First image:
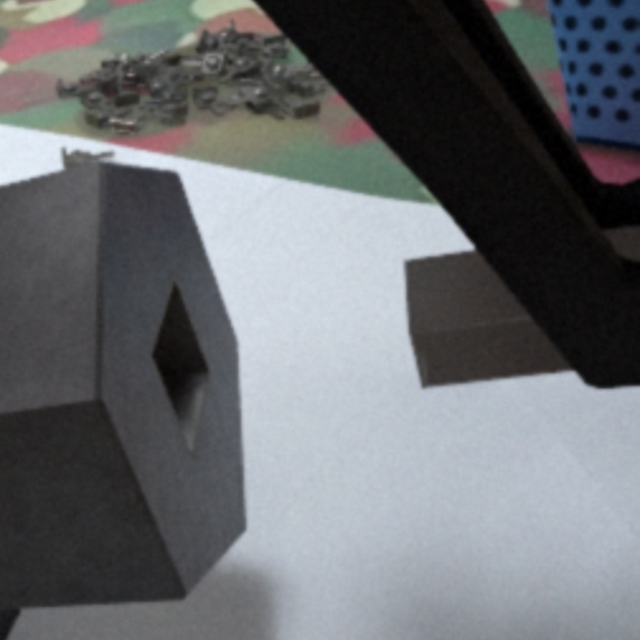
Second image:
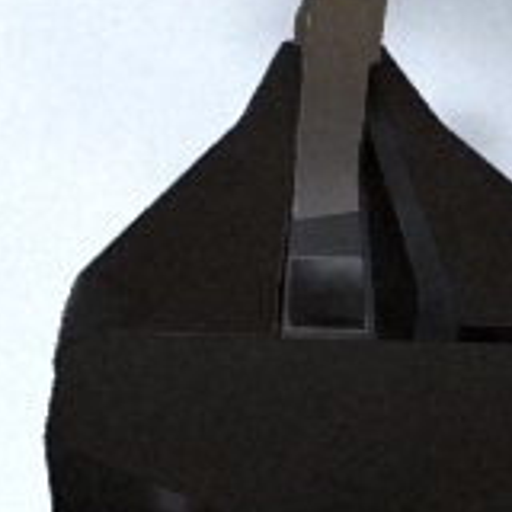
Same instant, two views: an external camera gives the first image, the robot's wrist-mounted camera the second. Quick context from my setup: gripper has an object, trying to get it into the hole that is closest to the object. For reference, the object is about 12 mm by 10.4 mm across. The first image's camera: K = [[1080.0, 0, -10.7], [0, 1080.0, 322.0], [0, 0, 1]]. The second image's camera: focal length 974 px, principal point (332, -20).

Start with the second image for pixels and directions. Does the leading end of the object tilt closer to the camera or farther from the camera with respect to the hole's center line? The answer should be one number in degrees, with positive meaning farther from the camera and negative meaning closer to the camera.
-2

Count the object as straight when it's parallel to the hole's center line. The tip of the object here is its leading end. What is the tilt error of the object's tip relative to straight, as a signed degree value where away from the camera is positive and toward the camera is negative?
-2°

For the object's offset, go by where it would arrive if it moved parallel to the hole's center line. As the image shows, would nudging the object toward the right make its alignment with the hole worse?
No

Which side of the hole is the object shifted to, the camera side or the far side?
The far side, 1.6 mm.

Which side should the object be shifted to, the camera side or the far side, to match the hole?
The camera side, 1.6 mm.

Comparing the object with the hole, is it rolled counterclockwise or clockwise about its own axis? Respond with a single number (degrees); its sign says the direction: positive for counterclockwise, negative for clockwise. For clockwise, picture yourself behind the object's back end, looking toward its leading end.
12
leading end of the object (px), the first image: (412, 323)
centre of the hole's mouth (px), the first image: (182, 364)
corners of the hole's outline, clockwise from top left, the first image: (174, 279), (209, 371), (191, 452), (152, 355)
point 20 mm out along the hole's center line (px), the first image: (339, 339)
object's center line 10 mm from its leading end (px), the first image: (501, 311)
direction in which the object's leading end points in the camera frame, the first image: [-0.89, 0.14, 0.44]
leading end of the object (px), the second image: (321, 193)
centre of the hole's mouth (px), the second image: (332, 293)
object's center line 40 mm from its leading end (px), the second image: (338, 25)
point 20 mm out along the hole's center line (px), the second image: (340, 230)
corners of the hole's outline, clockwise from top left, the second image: (289, 258), (373, 260), (377, 329), (288, 327)
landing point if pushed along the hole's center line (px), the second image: (312, 283)
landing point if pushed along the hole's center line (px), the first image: (192, 358)
